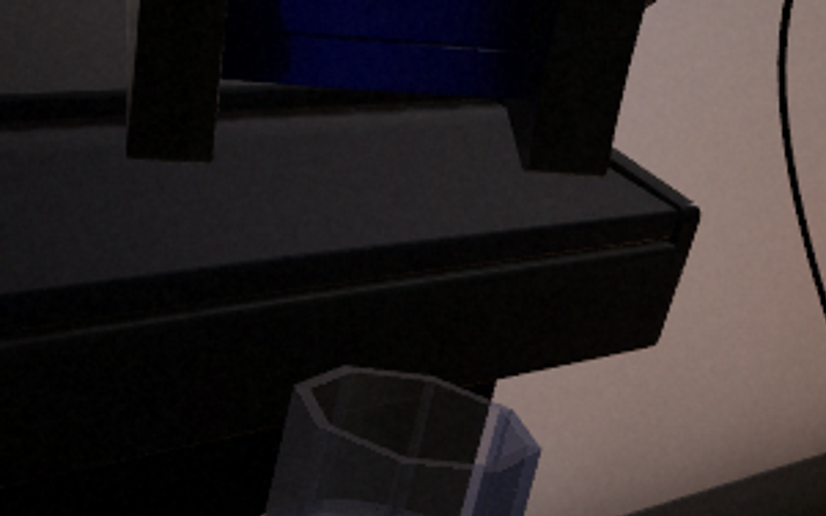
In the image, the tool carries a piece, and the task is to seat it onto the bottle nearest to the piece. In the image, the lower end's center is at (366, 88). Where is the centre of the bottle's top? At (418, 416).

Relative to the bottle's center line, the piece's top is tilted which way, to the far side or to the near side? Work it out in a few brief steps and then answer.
If it were straight, the piece would be seen about 76° from end-on
It's seen about 89° from end-on
Its top leans 89 - 76 = 13° to the far side, so its lower end points to the near side
=> far side
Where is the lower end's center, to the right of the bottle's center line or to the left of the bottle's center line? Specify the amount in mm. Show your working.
Lower end at (366, 88), bottle at (418, 416)
Gap along the axis ≈ 29.1 mm
Pushed straight on, it lands at (297, 380)
Its miss has a component of 125.9 px left
Scale that way ≈ 10.68 px/mm
Offset = 125.9 / 10.68 = 11.8 mm
=> 11.8 mm left
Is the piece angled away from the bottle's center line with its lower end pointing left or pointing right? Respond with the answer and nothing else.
right
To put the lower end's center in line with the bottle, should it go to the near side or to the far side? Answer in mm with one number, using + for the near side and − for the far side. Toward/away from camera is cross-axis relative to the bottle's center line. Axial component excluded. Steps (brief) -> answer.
Lower end at (366, 88), bottle at (418, 416)
Gap along the axis ≈ 29.1 mm
Pushed straight on, it lands at (297, 380)
Its miss has a component of 6.0 px to the far side
Scale that way ≈ 3.77 px/mm
Offset = 6.0 / 3.77 = 1.6 mm
=> 1.6
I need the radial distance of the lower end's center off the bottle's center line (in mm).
11.9
